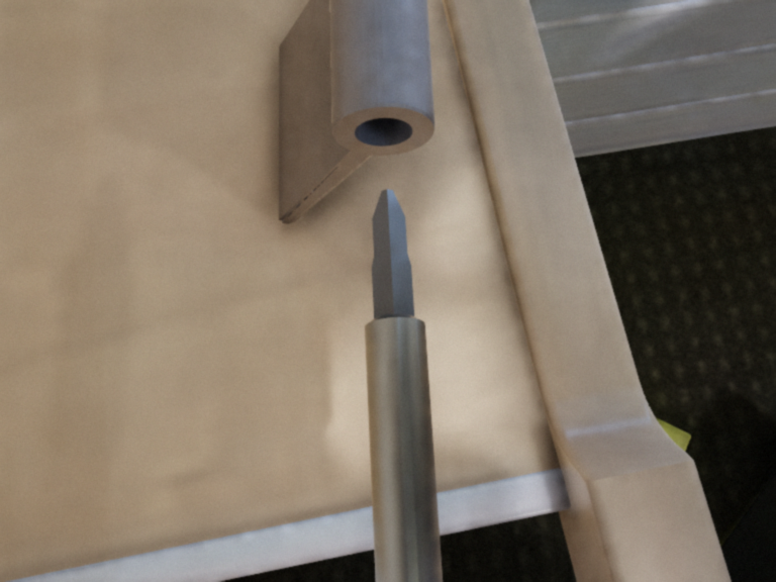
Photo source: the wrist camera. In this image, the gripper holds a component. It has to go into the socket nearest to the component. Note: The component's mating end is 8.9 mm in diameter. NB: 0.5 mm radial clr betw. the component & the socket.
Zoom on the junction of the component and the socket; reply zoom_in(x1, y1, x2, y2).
zoom_in(90, 0, 550, 460)
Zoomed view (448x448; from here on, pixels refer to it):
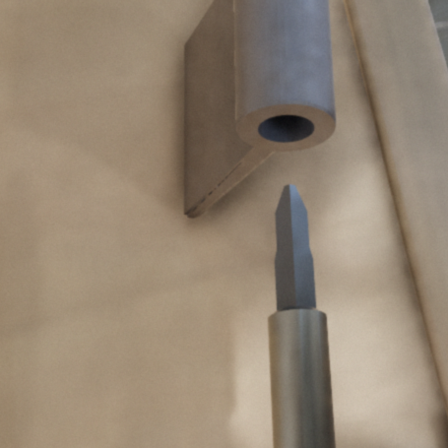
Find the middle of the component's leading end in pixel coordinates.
(289, 187)
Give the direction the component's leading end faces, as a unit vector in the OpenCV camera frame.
[-0.05, -0.95, 0.32]
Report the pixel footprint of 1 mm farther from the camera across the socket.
2.8
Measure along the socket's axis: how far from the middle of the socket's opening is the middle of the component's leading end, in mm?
14.4 mm
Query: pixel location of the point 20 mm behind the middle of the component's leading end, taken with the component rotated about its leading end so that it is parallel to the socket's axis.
(294, 308)
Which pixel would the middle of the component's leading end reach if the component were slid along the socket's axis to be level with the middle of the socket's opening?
(286, 106)
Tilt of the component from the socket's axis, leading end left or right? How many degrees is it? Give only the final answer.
1° left
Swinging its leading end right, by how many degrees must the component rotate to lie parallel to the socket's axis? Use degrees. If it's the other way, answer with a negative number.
+1
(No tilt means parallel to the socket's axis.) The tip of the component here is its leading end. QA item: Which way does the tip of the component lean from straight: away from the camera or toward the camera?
The tip leans 2° away from the camera.
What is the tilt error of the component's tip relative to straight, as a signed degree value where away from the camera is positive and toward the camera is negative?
+2°
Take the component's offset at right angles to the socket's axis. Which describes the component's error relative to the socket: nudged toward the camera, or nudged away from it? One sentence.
It's nudged toward the camera.
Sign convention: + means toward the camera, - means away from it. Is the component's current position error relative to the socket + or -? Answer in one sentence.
The error is +.
